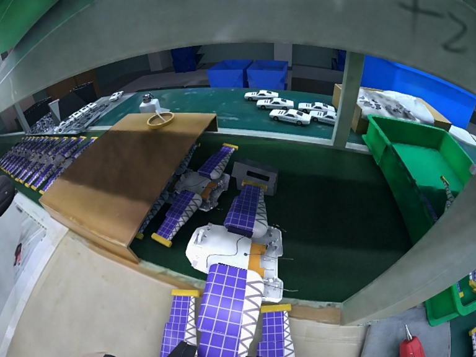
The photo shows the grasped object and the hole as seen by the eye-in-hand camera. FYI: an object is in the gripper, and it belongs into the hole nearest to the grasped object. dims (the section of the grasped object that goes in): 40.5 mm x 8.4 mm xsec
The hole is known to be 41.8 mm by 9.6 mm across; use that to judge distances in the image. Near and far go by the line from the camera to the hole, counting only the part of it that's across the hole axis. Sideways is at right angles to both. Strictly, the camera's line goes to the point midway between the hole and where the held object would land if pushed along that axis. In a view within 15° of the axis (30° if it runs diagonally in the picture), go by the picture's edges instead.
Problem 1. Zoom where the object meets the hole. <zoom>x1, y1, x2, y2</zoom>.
<zoom>200, 150, 300, 250</zoom>
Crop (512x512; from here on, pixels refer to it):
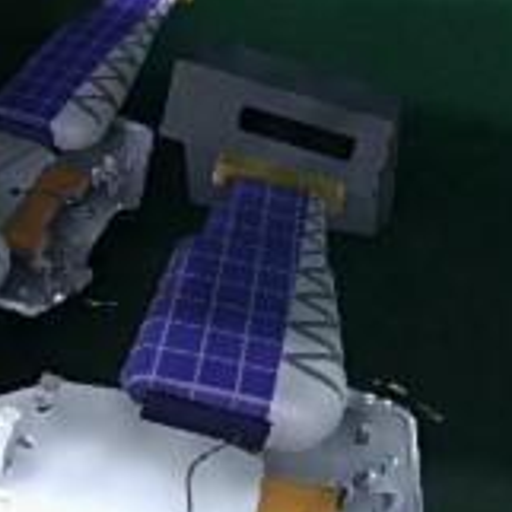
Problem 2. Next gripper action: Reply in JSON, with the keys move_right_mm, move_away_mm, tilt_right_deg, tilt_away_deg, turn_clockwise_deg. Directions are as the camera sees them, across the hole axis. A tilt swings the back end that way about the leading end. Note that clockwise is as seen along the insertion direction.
{"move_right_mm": -0.6, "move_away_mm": -1.4, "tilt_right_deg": -7, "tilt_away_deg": -2, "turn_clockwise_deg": -1}
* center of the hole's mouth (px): (296, 133)
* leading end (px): (279, 175)
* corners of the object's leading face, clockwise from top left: (221, 148), (344, 180), (336, 202), (215, 170)
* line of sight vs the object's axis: 28°
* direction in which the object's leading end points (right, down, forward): [0.14, -0.44, 0.89]
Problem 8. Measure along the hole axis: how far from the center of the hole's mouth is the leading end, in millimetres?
Hard to tell from this far: about 29 to 67 mm. A closer look would settle it.
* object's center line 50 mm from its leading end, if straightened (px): (249, 245)
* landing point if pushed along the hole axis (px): (296, 137)
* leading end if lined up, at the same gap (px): (279, 171)
